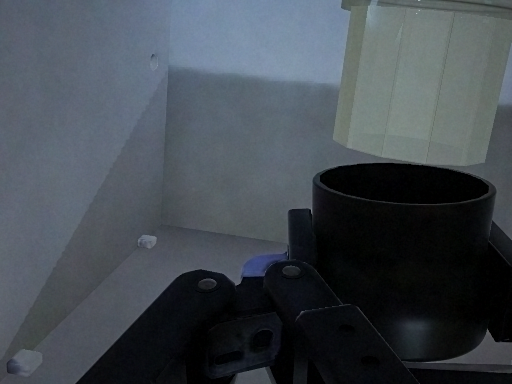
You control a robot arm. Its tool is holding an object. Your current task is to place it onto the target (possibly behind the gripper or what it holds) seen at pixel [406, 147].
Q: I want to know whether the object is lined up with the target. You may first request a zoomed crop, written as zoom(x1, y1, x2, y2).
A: zoom(212, 50, 512, 350)
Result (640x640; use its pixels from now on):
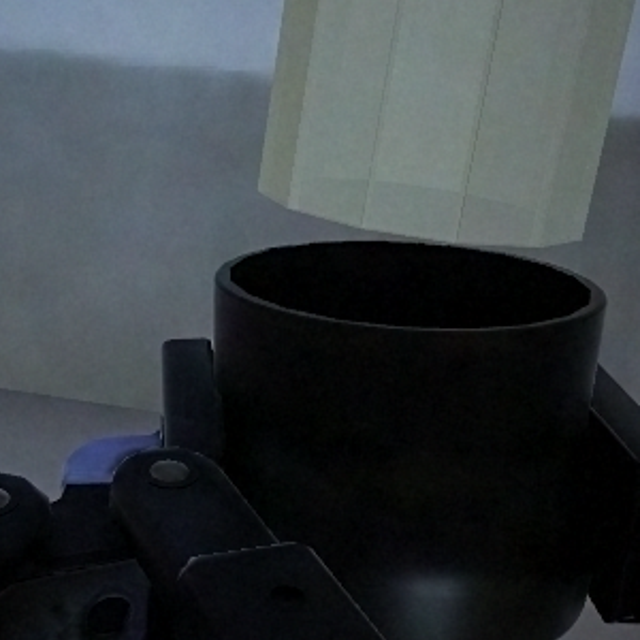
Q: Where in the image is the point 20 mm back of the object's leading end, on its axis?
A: (393, 428)
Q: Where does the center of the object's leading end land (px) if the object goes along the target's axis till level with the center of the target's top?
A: (413, 224)
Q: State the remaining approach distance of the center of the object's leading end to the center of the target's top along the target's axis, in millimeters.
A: 7 mm
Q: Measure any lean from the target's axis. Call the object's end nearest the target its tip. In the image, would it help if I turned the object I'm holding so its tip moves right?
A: Yes
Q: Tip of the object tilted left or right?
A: Left
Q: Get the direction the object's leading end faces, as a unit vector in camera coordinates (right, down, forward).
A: [-0.01, -0.96, -0.27]
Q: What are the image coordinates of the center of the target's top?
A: (415, 207)
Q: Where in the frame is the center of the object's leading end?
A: (403, 277)
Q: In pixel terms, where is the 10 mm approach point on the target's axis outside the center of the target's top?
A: (402, 280)
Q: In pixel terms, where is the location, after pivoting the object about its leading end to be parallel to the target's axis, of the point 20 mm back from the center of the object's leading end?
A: (376, 426)
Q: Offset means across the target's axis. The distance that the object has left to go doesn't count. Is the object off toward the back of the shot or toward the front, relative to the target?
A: Toward the front
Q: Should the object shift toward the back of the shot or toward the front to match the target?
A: Toward the back
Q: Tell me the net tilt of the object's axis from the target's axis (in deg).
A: 6
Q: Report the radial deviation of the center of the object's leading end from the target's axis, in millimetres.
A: 12
